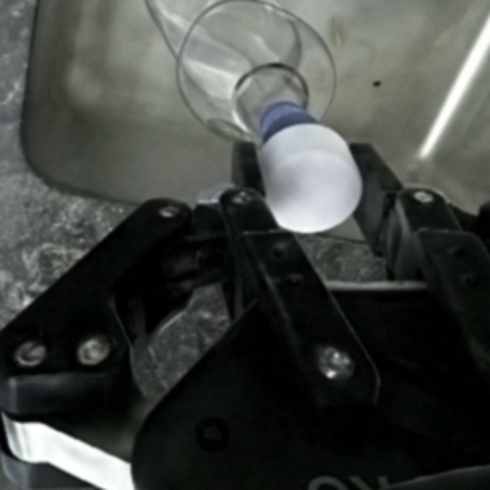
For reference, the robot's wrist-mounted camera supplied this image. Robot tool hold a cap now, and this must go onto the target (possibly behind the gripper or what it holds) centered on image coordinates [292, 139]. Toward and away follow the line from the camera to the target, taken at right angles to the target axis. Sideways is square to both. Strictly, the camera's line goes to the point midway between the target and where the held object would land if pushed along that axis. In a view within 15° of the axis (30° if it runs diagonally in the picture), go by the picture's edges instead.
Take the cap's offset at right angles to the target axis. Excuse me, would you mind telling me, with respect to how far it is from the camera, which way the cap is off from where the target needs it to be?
Too far from the camera
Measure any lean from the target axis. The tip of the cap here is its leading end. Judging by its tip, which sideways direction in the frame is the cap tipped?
Right
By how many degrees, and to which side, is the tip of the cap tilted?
6° to the right
